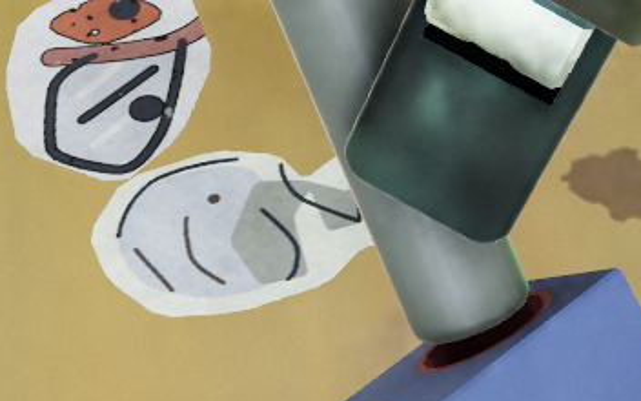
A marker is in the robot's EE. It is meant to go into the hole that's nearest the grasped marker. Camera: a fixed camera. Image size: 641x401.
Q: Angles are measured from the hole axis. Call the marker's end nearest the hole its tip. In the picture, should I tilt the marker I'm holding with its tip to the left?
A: No
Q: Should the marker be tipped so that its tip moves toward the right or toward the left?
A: Its tip should move toward the right.
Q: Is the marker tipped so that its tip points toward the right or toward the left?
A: Its tip points toward the left.
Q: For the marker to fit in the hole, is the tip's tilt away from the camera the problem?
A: Yes
